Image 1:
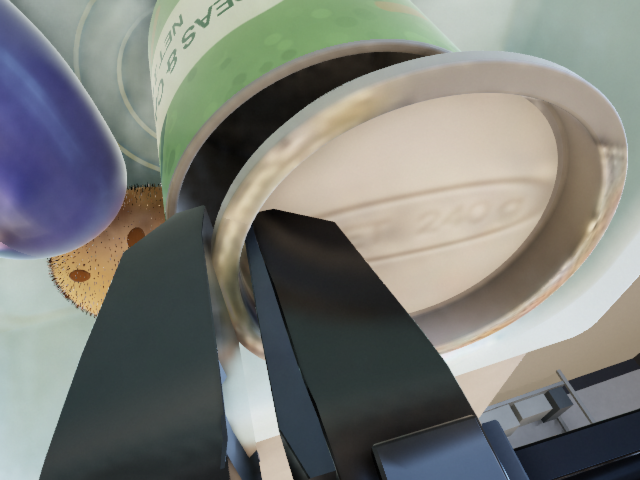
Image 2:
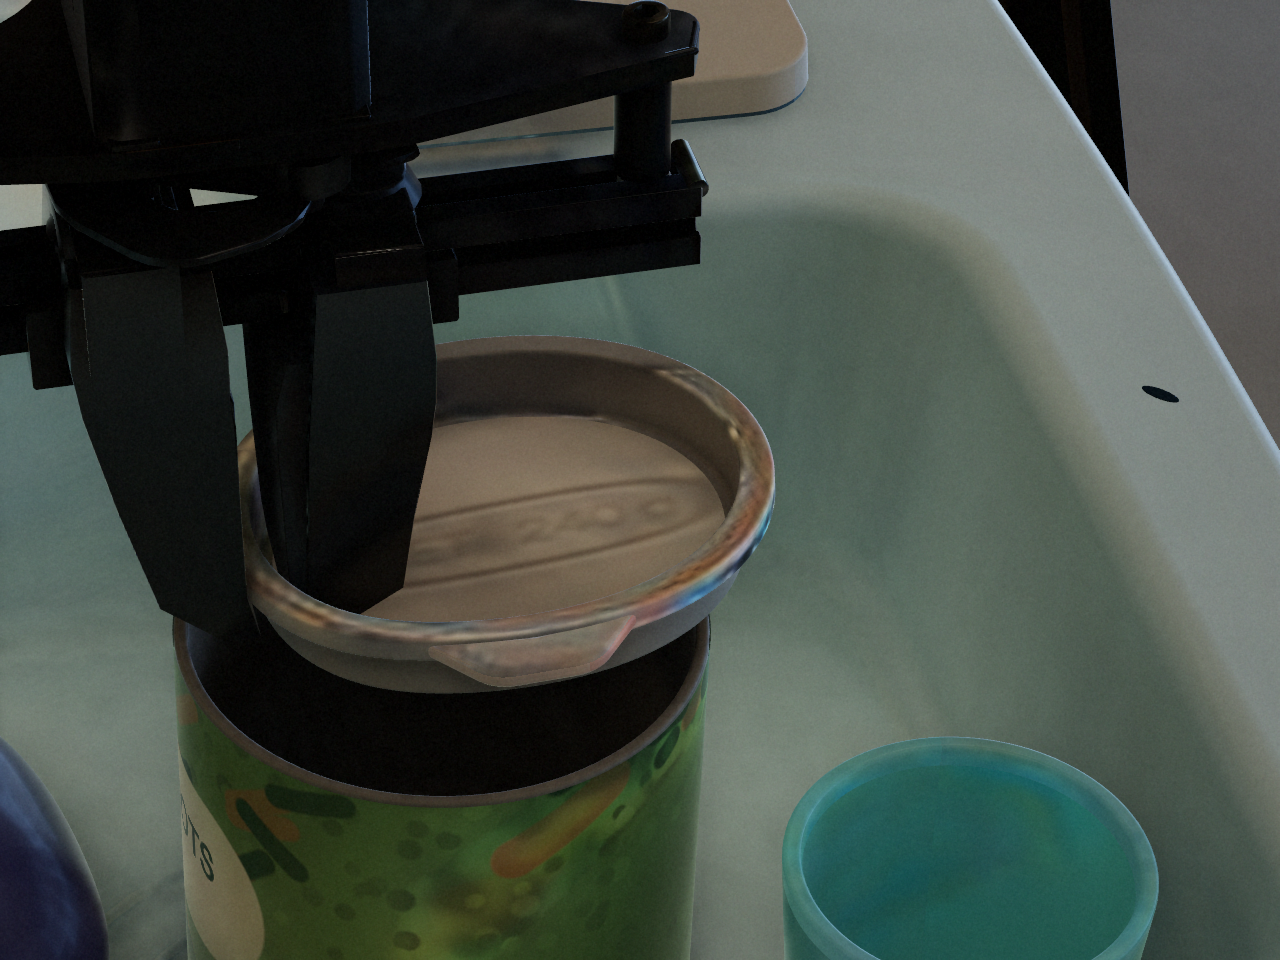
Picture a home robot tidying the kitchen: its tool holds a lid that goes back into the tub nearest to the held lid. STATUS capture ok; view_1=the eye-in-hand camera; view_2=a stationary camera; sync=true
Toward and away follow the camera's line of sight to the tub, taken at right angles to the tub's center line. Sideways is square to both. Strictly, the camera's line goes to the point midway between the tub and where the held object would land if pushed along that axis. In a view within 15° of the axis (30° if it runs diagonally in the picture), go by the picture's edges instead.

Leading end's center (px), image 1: [400, 222]
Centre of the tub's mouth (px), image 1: [346, 209]
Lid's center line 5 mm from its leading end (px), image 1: [411, 242]
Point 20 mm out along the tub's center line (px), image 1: [389, 298]
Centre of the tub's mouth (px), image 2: [442, 621]
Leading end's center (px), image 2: [500, 552]
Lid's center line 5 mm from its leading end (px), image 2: [497, 517]
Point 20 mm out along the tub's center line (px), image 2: [445, 486]
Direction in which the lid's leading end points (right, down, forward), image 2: [0.06, 0.83, 0.56]
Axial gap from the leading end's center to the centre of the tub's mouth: 8 mm
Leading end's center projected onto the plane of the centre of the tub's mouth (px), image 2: [499, 603]
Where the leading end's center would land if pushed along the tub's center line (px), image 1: [383, 192]

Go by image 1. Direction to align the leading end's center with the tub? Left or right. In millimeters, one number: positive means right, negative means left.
-7

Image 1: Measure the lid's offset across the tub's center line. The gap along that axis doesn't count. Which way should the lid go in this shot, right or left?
It should go left.

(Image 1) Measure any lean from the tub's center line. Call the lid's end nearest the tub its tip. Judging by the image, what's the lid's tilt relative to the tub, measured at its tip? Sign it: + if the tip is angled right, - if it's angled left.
2°

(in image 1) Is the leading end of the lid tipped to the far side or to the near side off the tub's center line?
Far side

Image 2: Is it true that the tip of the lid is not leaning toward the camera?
No

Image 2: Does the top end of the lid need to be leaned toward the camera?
Yes

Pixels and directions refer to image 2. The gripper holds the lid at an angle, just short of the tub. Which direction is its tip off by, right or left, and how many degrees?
Right, 6 degrees

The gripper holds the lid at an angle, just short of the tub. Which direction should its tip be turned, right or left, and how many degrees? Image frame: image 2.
Left, 6 degrees
